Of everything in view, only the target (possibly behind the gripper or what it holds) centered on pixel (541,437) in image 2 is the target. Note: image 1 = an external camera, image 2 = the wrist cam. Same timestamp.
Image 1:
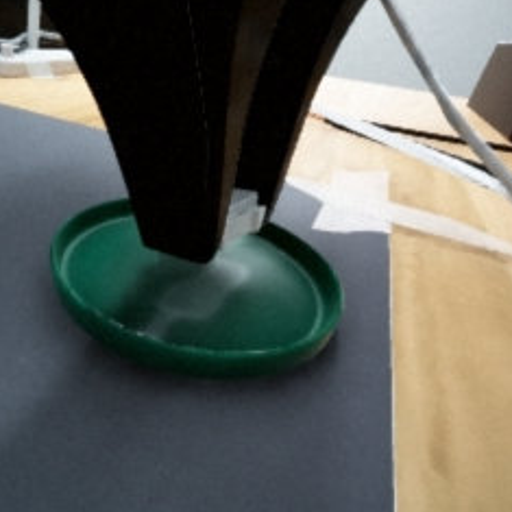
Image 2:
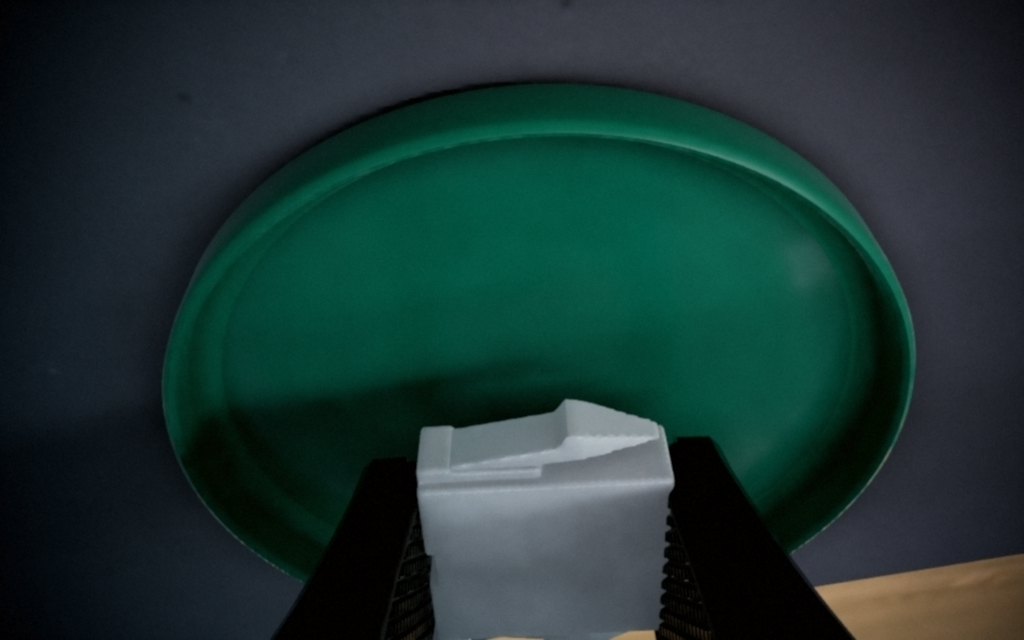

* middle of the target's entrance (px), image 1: (194, 252)
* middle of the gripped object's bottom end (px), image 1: (203, 227)
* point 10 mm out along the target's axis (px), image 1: (200, 223)
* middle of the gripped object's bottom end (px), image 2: (546, 505)
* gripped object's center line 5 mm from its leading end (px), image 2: (548, 536)
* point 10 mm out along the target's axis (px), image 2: (546, 506)
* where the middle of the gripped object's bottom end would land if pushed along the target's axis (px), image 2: (542, 444)
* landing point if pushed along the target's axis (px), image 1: (197, 253)
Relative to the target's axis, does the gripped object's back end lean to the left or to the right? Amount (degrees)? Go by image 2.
left, 1 deg
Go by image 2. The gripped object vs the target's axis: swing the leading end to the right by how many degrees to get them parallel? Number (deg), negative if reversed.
-1
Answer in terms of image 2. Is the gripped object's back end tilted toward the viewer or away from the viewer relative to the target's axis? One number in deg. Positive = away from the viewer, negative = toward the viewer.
-12
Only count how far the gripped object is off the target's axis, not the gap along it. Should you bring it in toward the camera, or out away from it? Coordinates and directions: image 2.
In toward the camera
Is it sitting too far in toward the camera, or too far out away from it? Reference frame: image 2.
Too far out away from it
